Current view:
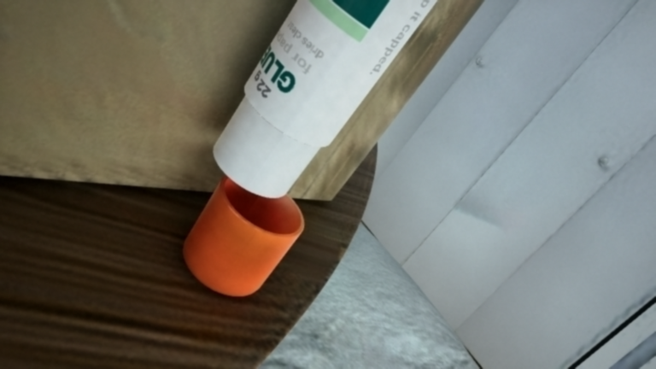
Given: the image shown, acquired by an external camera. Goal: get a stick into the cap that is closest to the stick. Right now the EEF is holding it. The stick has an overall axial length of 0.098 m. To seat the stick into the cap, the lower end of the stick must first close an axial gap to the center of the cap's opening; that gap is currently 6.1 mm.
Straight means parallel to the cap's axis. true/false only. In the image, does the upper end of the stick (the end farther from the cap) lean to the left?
false
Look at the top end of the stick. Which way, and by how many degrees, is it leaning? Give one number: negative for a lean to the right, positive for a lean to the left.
-1.6°
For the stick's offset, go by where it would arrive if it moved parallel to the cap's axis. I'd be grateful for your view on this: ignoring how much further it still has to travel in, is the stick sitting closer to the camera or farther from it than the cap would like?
farther
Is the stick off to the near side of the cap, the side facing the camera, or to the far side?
far
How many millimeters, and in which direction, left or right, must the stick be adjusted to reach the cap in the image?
8.0 mm, right
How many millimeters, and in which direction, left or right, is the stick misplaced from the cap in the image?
8.0 mm, left
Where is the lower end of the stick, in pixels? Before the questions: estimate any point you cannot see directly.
(251, 167)
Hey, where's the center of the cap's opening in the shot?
(263, 203)
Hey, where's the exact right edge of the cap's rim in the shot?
(300, 226)
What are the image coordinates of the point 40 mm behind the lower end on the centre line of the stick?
(334, 47)
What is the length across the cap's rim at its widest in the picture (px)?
87 px
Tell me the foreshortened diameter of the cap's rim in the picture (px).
43 px
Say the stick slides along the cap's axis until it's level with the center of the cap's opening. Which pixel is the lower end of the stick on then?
(241, 184)
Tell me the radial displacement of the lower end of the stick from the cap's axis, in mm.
8.3 mm
